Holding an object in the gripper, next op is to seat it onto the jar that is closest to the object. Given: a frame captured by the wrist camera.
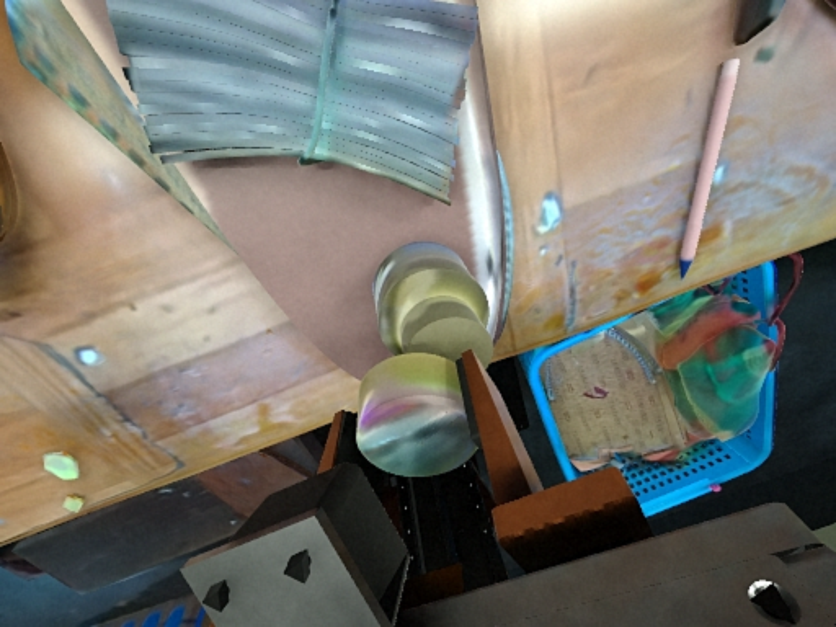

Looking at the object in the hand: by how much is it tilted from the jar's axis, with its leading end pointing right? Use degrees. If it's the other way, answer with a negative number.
5.7
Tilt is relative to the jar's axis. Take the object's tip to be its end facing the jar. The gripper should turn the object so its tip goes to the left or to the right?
So the tip goes to the left.
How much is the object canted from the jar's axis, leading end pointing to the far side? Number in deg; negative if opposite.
-5.9
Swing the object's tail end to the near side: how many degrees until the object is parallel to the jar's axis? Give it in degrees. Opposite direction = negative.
5.9
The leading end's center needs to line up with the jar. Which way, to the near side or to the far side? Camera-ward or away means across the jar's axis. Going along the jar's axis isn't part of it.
Near side
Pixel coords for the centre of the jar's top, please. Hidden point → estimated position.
(449, 356)
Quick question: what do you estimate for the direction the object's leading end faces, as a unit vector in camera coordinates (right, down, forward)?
[-0.08, -0.56, 0.82]
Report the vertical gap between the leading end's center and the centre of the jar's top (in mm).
8.1 mm
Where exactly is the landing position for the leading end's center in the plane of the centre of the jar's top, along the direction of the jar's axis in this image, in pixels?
(413, 384)
